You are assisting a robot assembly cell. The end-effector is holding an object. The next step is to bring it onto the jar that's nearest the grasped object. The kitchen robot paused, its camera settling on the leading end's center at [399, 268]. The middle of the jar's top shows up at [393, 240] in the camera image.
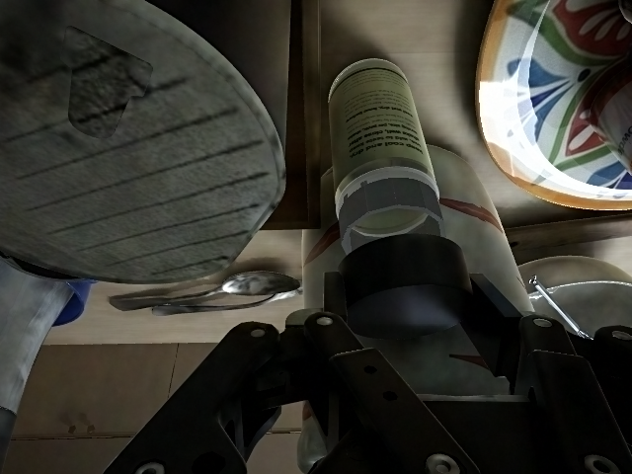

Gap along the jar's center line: 16.1 mm
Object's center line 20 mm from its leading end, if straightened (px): [407, 314]
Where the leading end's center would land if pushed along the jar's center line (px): [393, 237]
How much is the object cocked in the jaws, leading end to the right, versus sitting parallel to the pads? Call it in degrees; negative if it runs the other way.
-2
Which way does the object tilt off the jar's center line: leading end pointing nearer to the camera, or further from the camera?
Nearer
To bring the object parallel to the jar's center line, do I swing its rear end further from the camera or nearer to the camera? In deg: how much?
Nearer, 4 degrees
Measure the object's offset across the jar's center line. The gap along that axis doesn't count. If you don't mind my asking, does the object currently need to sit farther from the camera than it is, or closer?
farther
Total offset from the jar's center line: 2.5 mm
